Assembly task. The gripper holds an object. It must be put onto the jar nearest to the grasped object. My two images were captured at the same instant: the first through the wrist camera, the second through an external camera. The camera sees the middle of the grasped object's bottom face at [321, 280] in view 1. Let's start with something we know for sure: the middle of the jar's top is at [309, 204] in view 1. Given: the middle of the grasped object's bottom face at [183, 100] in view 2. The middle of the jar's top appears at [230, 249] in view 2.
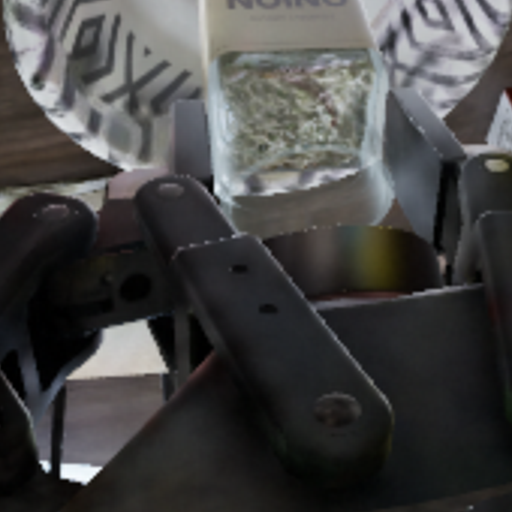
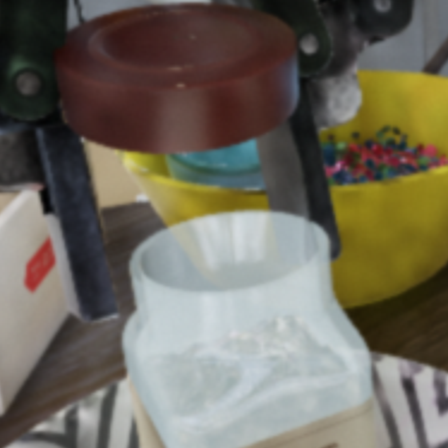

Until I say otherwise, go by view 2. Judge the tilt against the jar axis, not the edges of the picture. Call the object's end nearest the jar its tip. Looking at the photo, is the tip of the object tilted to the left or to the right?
To the left.
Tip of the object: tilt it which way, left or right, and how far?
2° to the right
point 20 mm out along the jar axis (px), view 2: [218, 151]
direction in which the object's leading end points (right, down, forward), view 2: [-0.01, 0.86, 0.51]
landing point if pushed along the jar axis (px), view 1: [302, 173]
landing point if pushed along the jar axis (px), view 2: [200, 234]
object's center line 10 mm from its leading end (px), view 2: [178, 51]
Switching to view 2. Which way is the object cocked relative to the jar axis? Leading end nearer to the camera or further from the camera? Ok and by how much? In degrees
further, 10°
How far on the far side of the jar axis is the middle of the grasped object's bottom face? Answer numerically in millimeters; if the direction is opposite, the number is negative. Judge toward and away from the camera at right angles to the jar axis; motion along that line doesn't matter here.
9.5
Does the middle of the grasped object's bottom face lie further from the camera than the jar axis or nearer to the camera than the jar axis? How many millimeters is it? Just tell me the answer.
further, 9.5 mm
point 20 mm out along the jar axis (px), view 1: [322, 278]
